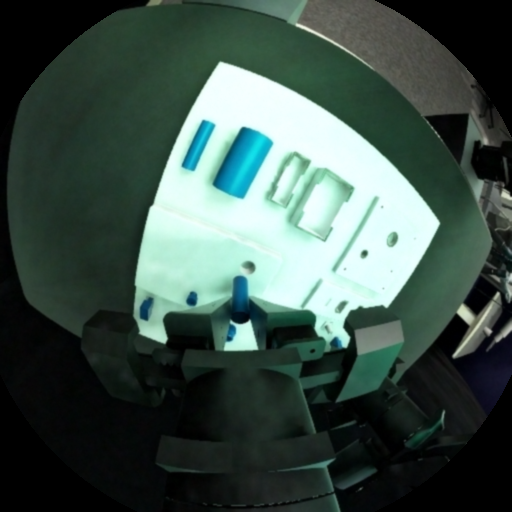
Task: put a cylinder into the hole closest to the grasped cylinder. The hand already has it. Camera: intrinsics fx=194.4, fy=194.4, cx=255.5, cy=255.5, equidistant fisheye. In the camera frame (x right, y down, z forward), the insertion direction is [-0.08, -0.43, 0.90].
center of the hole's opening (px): (247, 268)
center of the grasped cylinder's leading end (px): (240, 281)
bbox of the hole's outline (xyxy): [239, 261, 255, 274]
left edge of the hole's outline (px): (239, 268)
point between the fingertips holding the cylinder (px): (241, 299)
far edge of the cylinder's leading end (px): (240, 287)
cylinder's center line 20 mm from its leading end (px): (240, 294)
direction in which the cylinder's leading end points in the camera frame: [-0.06, -0.51, 0.85]
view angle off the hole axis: 28.9°
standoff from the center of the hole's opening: 0.0171 m
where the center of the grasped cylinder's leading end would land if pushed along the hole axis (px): (240, 272)
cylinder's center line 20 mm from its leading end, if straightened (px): (240, 293)

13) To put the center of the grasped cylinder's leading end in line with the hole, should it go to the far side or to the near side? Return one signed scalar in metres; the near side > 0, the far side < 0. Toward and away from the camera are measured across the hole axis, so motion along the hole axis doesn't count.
0.0055

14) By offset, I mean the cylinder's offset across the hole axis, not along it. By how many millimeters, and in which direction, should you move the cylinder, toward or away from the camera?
5.5 mm toward the camera

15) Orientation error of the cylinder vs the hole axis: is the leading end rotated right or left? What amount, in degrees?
0.9° right

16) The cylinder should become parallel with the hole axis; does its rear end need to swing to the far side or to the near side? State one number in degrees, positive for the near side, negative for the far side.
5.7

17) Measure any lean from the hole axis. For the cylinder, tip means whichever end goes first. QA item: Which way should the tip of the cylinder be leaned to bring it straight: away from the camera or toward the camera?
The tip should be leaned 5.7° away from the camera.
